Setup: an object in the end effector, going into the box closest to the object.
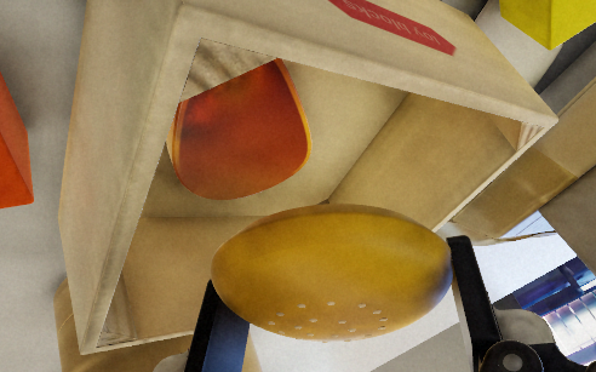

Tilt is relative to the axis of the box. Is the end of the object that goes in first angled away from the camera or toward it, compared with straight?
away

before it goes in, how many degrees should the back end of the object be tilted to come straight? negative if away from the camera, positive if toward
-8°

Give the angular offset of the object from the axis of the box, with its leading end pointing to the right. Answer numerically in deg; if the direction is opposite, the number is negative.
20

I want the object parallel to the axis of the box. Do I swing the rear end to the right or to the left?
right

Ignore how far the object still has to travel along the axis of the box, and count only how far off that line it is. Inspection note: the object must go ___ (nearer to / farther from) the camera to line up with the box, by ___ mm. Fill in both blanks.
Farther from, 6.7 mm

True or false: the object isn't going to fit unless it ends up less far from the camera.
False

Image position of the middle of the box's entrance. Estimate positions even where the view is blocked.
(318, 238)

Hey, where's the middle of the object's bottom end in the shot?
(332, 264)

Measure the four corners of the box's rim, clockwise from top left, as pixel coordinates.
(200, 28), (543, 127), (354, 301), (95, 348)

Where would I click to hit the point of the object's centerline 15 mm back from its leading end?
(334, 307)

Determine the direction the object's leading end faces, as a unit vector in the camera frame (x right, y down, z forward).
[-0.05, -0.85, 0.52]

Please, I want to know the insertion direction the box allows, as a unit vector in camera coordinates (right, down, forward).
[-0.40, -0.81, 0.42]

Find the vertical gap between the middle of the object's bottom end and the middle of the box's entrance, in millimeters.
13.7

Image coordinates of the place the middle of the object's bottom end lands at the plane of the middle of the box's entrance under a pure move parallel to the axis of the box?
(316, 229)

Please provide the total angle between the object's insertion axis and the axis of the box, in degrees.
21
